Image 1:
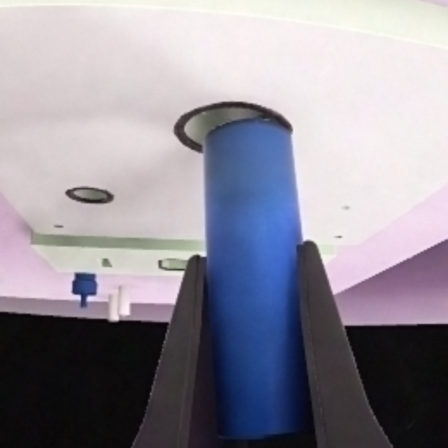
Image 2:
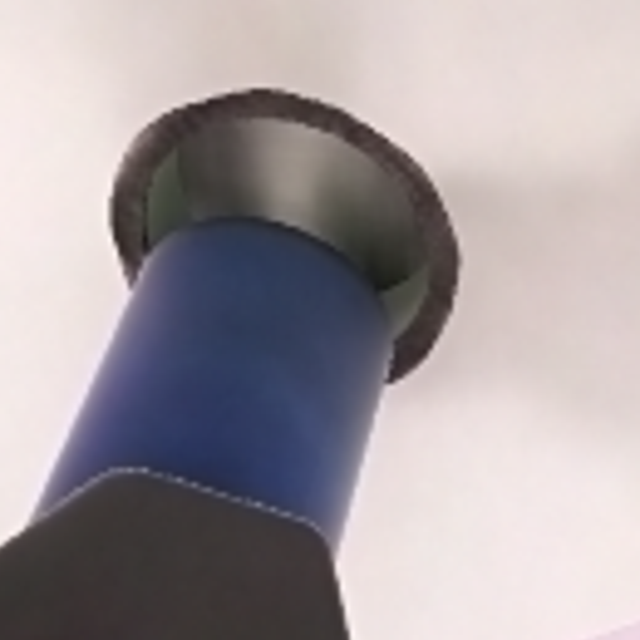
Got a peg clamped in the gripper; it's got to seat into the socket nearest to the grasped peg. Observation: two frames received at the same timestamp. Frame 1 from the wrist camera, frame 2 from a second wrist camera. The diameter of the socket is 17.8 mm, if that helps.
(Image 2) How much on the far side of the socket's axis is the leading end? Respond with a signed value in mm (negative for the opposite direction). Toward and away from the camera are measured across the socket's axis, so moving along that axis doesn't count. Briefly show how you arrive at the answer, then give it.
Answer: Image 2: leading end at (264, 317), socket at (283, 249)
Image 1: leading end at (247, 140), socket at (233, 132)
Let g be the gap along the axis, d the offset away from image 2's camera, and s the offset to the right in image 2
s ≈ 0.6 mm
In image 2 it looks 4.2 mm out along the axis: 0.6 g + 0.8 d = 4.2
In image 1 it looks 1.4 mm out along the axis: 0.89 g - 0.21 d - 0.41 s = 1.4
Solving: g = 2.6 mm, d = 3.3 mm
=> 3.3
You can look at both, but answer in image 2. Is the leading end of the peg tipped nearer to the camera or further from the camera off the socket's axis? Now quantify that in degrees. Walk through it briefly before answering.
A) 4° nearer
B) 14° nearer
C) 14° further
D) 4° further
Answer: If it were straight, the peg would be seen about 39° from end-on
It's seen about 43° from end-on
Its back end leans 43 - 39 = 4° further from the camera, so its leading end points nearer to the camera
=> A
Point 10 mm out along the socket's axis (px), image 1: (232, 182)
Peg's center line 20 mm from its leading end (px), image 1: (254, 247)
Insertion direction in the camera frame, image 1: [-0.03, -0.96, 0.28]
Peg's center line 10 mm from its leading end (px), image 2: (222, 434)
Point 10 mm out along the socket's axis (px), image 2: (241, 347)
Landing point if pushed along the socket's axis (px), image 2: (275, 291)
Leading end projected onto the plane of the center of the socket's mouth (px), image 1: (247, 127)
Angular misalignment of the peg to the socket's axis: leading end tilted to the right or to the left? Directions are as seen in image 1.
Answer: Left
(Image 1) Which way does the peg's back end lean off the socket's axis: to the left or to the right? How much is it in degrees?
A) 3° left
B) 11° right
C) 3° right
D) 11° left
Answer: C
